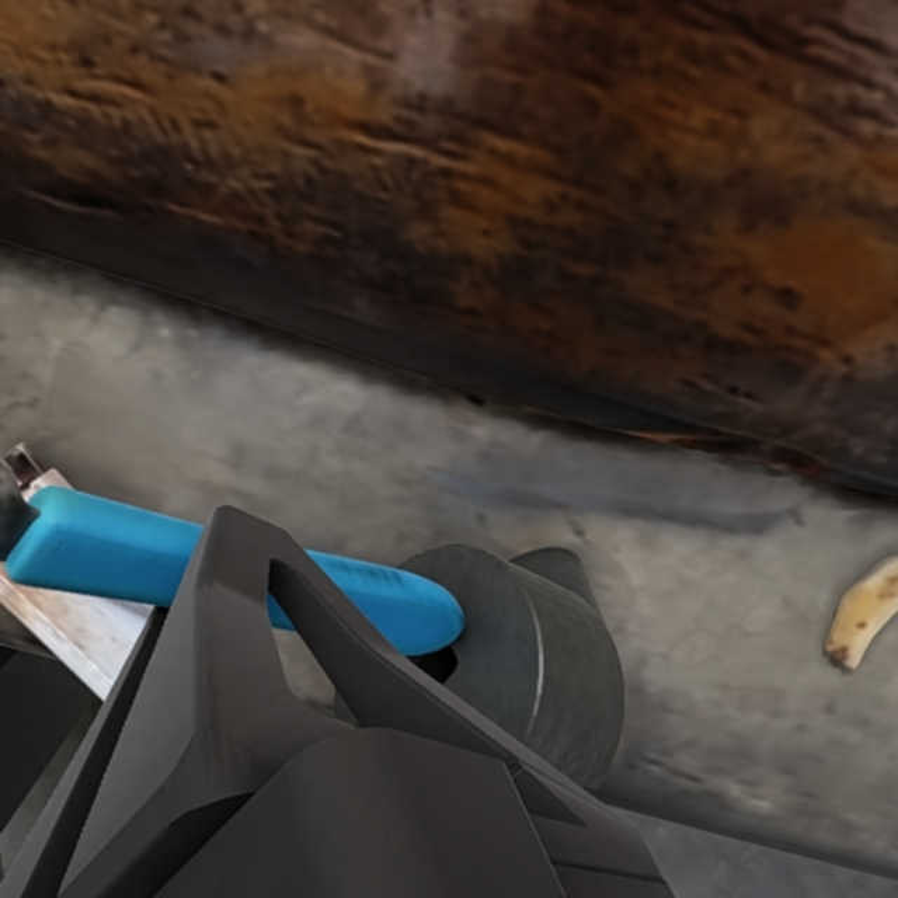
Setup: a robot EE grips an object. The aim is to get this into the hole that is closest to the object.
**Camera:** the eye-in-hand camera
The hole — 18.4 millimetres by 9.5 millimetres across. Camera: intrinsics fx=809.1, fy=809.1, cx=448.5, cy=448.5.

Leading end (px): [449, 625]
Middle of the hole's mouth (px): [427, 676]
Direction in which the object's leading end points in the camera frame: [0.58, 0.29, 0.76]
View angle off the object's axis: 37°
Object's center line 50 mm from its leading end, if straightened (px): [278, 564]
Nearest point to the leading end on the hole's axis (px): [423, 675]
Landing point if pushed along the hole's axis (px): [453, 626]
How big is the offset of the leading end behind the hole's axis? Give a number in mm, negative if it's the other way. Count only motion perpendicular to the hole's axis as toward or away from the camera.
-3.4
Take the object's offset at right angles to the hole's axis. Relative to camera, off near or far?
Near
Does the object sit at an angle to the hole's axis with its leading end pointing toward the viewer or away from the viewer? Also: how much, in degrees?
Away, 7°
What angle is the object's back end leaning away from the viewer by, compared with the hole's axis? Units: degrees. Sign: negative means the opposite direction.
-7
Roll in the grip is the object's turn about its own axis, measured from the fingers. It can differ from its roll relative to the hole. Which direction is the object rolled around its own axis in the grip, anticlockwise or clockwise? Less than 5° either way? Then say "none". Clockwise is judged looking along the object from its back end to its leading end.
none
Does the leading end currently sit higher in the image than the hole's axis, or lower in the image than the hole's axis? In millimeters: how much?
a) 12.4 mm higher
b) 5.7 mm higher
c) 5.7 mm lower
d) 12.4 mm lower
a
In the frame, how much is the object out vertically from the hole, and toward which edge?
12.4 mm, toward the top edge
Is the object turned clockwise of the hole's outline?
Yes.
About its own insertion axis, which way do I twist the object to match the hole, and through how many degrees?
Counterclockwise, through 4 degrees.
